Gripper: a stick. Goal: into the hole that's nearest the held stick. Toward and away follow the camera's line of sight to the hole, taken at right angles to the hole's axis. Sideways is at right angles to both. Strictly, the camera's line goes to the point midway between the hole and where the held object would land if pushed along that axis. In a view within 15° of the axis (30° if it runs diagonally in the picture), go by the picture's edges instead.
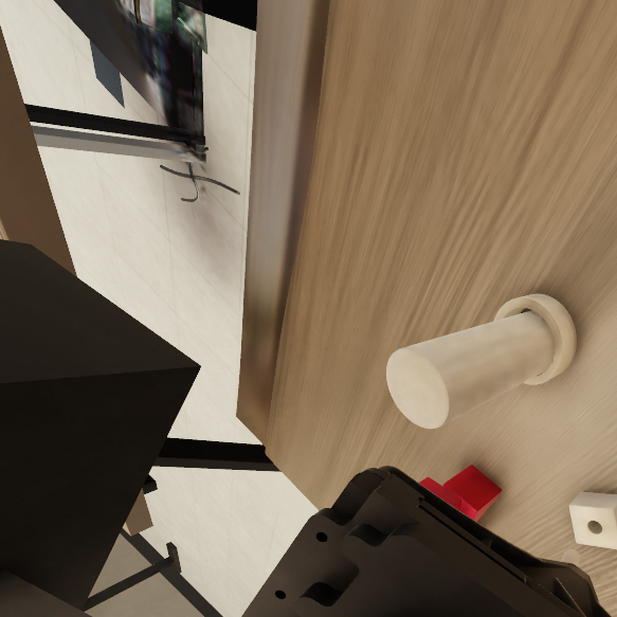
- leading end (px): [571, 556]
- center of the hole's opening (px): [594, 527]
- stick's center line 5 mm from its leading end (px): [570, 560]
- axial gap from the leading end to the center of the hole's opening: 26.3 mm
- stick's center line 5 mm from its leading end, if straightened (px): [567, 562]
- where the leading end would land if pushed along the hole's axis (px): [591, 529]

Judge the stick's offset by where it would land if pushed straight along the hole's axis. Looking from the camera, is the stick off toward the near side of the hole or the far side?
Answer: Far side

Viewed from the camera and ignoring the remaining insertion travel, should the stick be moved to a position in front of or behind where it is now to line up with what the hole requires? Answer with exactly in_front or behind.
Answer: in_front

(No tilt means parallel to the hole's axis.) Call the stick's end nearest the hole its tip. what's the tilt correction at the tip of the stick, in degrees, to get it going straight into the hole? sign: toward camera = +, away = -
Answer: +25°

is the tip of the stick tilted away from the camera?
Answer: yes
